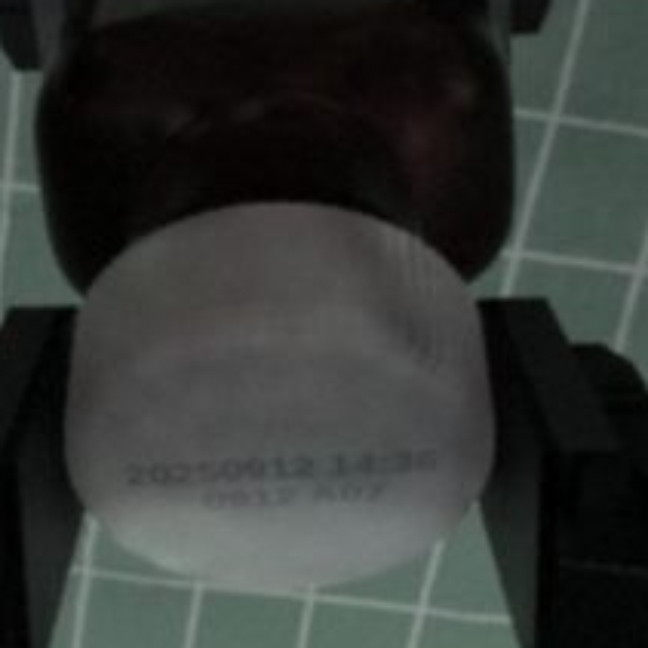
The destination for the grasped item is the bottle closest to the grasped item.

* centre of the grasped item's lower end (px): (277, 348)
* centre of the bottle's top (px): (278, 321)
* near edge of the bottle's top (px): (276, 180)
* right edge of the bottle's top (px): (438, 319)
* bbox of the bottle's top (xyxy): [119, 181, 437, 448]
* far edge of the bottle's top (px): (279, 450)
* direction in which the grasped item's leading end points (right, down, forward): [-0.01, -0.65, 0.76]
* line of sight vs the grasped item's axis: 48.4°
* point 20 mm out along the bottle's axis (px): (279, 436)
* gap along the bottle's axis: 9.3 mm
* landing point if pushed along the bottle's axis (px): (277, 299)
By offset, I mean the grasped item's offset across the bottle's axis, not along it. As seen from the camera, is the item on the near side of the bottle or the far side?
near
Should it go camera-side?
No.
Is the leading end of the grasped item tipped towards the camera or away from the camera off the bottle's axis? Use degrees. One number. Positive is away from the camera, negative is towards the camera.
-14.1
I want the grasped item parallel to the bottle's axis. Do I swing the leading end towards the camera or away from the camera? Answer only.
away
